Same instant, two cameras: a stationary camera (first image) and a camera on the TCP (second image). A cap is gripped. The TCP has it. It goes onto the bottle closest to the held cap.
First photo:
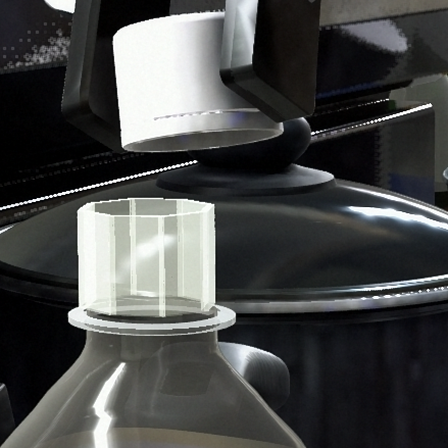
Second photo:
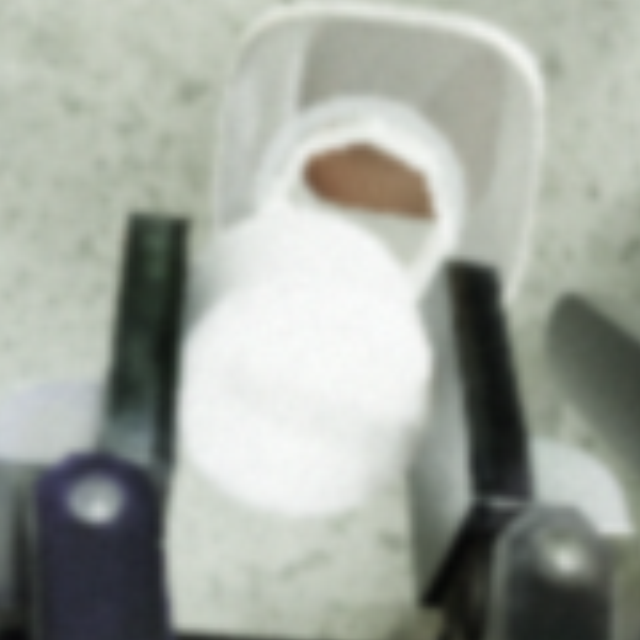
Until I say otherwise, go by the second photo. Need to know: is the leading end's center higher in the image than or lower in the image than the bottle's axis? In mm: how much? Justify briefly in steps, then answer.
Leading end at [294, 324], bottle at [357, 226]
Gap along the axis ≈ 11.2 mm
Pushed straight on, it lands at [304, 303]
Its miss has a component of 78.7 px toward the bottom of the picture
Scale that way ≈ 7.15 px/mm
Offset = 78.7 / 7.15 = 11.0 mm
Answer: 11.0 mm lower
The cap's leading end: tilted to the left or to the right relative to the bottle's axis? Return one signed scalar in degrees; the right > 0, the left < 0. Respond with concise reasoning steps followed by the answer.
Leading end at [294, 324]
20 mm back along its center line: [304, 393]
If it were straight, that would be at [275, 370]
The difference has a component of 29.3 px to the right
At about 8.76 px/mm, that's 29.3 / 8.76 = 3.3 mm
Its tail end leans asin(3.3 / 20) = 9° that way, so its leading end points to the left
Answer: -9
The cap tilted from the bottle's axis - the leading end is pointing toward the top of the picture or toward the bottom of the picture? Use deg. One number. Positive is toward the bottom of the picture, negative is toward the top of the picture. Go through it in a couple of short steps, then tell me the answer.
Leading end at [294, 324]
20 mm back along its center line: [304, 393]
If it were straight, that would be at [275, 370]
The difference has a component of 22.8 px toward the bottom of the picture
At about 8.38 px/mm, that's 22.8 / 8.38 = 2.7 mm
Its tail end leans asin(2.7 / 20) = 8° that way, so its leading end points toward the top of the picture
Answer: -8
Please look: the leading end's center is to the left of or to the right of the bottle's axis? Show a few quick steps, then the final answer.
Leading end at [294, 324], bottle at [357, 226]
Gap along the axis ≈ 11.2 mm
Pushed straight on, it lands at [304, 303]
Its miss has a component of 52.2 px to the left
Scale that way ≈ 7.3 px/mm
Offset = 52.2 / 7.3 = 7.2 mm
Answer: left
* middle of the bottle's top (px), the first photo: [145, 206]
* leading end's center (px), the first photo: [203, 142]
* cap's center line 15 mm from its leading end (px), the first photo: [194, 64]
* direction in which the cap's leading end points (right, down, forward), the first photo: [0.11, 0.99, -0.03]
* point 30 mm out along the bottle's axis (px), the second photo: [340, 275]
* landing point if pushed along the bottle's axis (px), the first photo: [204, 200]
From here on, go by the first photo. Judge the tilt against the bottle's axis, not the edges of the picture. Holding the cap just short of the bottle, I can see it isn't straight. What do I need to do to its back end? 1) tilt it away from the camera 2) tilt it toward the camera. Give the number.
2
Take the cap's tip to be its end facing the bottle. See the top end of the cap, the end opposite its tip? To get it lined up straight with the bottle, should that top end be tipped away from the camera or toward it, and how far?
Toward the camera, 11 degrees.
